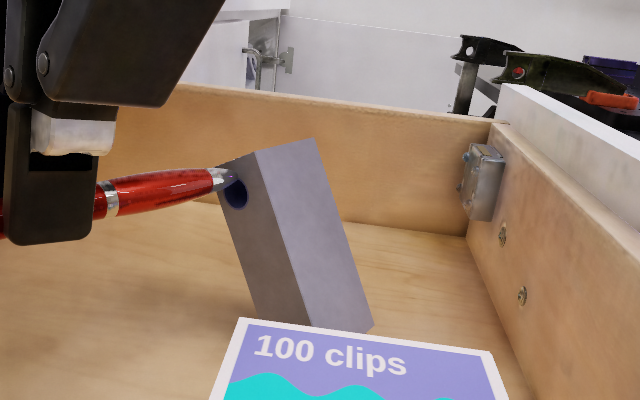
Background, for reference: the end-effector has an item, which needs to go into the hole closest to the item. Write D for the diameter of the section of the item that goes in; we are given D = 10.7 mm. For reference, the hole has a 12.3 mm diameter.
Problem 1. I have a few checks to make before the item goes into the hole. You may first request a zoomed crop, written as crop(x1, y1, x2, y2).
crop(160, 100, 290, 230)
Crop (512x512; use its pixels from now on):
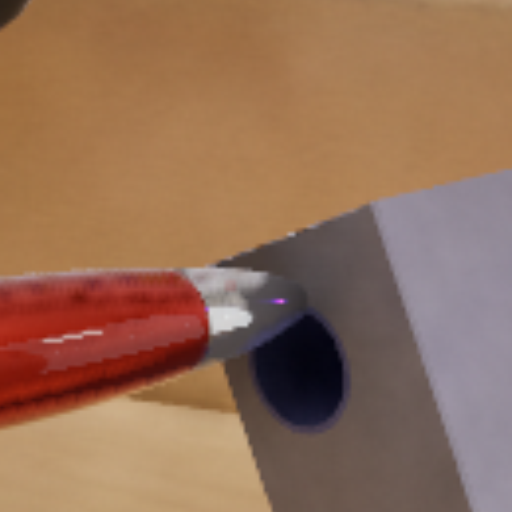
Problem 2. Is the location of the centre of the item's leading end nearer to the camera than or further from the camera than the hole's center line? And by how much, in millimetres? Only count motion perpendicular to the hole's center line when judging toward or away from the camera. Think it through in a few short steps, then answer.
Leading end at (297,299), hole at (298,367)
Gap along the axis ≈ 0.5 mm
Pushed straight in, it lands at (301,298)
Its miss has a component of 23.3 px nearer to the camera
Scale that way ≈ 7.14 px/mm
Offset = 23.3 / 7.14 = 3.3 mm
=> 3.3 mm nearer
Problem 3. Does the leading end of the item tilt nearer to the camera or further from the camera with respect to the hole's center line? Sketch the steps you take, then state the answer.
If it were straight, the item would be seen about 45° from end-on
It's seen about 49° from end-on
Its back end leans 49 - 45 = 4° further from the camera, so its leading end points nearer to the camera
=> nearer
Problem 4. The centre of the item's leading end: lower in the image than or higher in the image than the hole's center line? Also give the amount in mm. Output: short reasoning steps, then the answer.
Leading end at (297,299), hole at (298,367)
Gap along the axis ≈ 0.5 mm
Pushed straight in, it lands at (301,298)
Its miss has a component of 65.6 px toward the top of the picture
Scale that way ≈ 10.02 px/mm
Offset = 65.6 / 10.02 = 6.5 mm
=> 6.5 mm higher
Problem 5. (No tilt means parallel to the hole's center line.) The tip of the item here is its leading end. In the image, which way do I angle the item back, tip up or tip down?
Tip up
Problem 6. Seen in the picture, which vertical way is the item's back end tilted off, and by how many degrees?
Up, 4°
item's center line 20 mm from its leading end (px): (134,329)
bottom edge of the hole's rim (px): (316,426)
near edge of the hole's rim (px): (340,355)
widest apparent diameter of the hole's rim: 123 px
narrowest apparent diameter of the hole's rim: 86 px
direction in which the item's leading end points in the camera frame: [0.63, -0.17, 0.76]
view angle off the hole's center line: 45 degrees
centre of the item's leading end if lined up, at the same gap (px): (294,368)
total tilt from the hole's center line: 6 degrees
